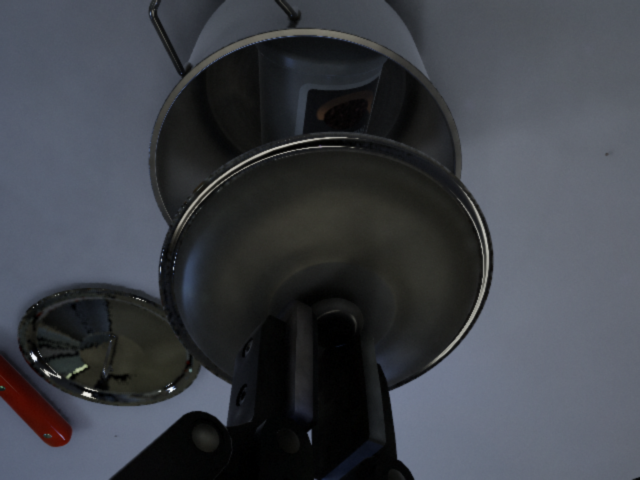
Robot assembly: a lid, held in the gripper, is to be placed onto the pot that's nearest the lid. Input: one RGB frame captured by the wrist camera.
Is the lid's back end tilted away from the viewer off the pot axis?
No
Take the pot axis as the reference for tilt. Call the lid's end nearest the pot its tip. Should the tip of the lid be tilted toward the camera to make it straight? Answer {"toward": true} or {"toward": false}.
{"toward": true}
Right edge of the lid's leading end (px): [490, 278]
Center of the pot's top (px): [306, 184]
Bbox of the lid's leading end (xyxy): [158, 132, 492, 402]
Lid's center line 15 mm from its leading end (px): [333, 322]
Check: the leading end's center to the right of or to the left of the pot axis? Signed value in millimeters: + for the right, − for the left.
6
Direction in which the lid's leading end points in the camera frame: [-0.07, -0.54, 0.84]
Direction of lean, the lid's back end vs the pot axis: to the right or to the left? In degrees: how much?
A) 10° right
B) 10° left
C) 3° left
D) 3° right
D
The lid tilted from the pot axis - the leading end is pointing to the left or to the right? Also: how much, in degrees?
Left, 3°
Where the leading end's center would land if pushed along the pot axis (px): [326, 230]
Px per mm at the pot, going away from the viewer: 2.7
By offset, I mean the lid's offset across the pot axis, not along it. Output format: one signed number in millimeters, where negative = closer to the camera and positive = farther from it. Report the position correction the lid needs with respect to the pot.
-18
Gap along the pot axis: 27 mm
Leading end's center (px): [328, 287]
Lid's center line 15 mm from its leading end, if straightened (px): [330, 326]
